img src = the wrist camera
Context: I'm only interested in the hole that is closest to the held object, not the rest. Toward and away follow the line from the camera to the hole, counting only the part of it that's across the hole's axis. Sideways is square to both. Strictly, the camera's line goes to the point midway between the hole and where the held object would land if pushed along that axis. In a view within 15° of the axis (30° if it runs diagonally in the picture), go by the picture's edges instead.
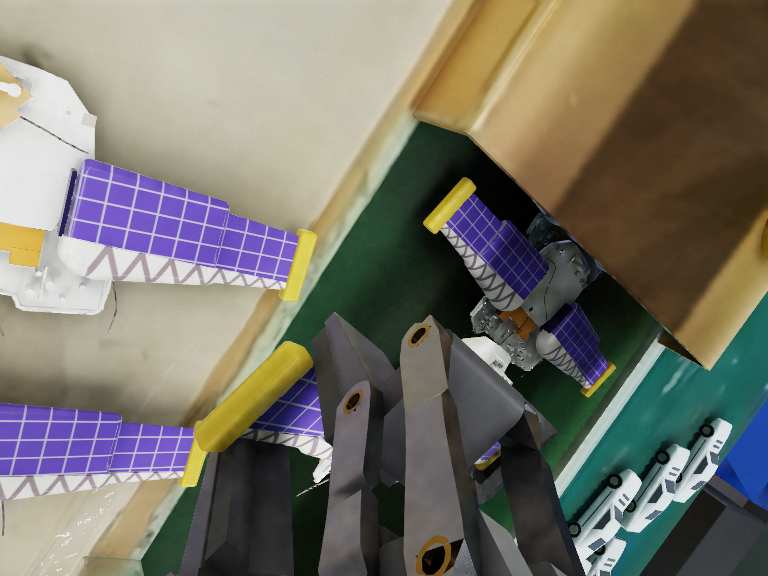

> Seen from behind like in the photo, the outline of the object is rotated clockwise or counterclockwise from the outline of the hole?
clockwise
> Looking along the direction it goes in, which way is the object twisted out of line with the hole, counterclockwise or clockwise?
It's twisted 2° clockwise out of line.
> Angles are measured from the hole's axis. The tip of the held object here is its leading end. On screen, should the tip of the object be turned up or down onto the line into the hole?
up
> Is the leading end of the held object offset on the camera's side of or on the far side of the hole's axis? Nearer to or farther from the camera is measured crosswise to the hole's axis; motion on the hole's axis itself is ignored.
Camera's side
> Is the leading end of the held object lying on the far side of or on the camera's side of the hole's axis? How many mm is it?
11.1 mm to the camera's side
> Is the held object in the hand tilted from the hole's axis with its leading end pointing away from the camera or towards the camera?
Away
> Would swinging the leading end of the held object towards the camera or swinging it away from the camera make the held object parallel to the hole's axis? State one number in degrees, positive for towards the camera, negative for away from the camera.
3
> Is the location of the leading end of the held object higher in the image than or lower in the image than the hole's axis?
Higher
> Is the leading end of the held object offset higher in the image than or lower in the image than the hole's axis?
Higher
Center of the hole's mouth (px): (494, 462)
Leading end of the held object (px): (499, 449)
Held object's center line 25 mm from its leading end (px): (490, 447)
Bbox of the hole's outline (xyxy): [471, 438, 518, 485]
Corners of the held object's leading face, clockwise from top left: (475, 462), (515, 426), (523, 435), (482, 471)
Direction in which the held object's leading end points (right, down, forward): [0.42, 0.30, 0.85]
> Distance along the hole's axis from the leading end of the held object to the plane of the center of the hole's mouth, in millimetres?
Can't tell exactly at this size: about 0 to 29 mm. A closer look would settle it.
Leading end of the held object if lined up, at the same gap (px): (488, 463)
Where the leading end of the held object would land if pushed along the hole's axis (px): (504, 447)
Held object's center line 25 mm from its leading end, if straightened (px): (489, 451)
